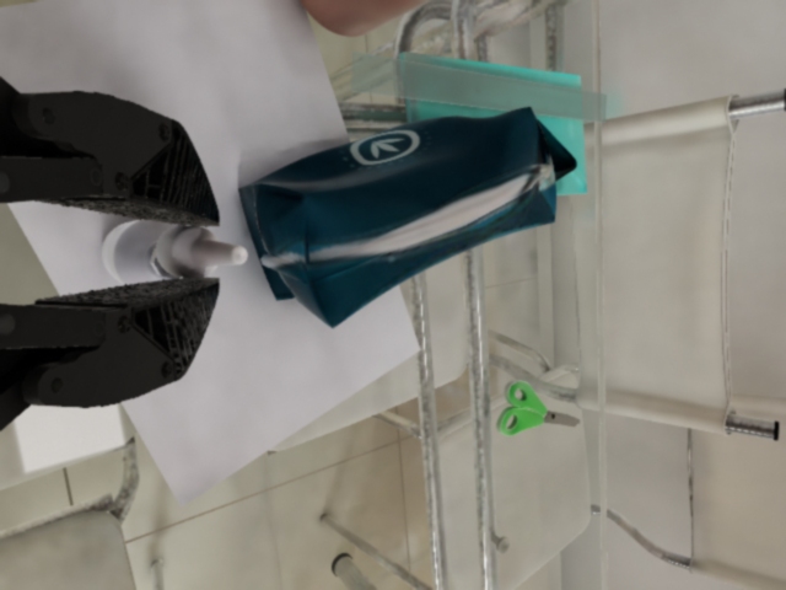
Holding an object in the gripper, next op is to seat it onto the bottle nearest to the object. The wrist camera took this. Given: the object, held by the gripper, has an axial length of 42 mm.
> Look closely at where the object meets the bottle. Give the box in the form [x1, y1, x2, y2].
[120, 170, 270, 320]
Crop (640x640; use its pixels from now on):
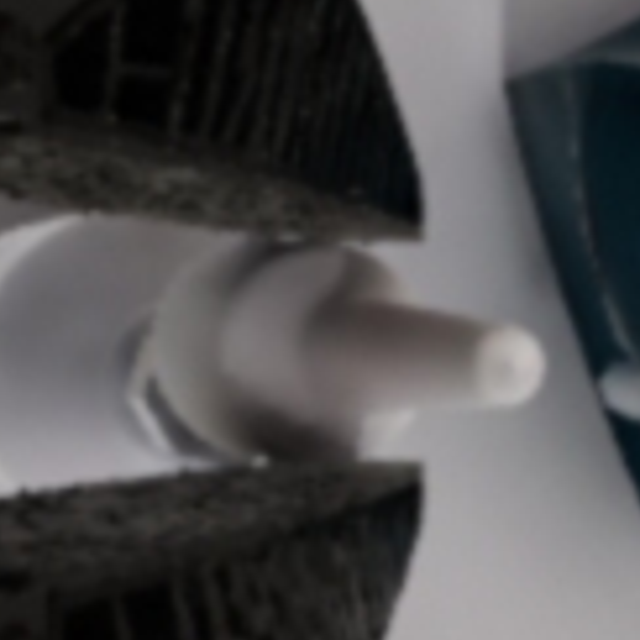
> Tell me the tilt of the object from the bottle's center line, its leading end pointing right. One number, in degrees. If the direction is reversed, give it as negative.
-15
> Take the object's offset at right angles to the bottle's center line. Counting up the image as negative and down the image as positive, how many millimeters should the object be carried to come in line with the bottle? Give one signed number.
+4.5 mm
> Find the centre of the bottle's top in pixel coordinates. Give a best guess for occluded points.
(227, 392)
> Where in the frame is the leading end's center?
(257, 348)
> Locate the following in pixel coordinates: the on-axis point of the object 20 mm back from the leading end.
(369, 355)
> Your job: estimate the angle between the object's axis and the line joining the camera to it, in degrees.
25
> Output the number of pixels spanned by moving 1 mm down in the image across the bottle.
10.5
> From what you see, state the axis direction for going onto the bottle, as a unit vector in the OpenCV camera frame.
[-0.55, -0.10, 0.83]
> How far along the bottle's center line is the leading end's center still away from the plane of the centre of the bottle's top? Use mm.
Hard to tell from nearly end-on: probably 11 to 34 mm. A look from the side would help.
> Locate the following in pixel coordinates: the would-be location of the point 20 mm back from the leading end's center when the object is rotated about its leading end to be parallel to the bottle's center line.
(305, 354)
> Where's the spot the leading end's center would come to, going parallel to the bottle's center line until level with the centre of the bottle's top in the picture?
(226, 345)
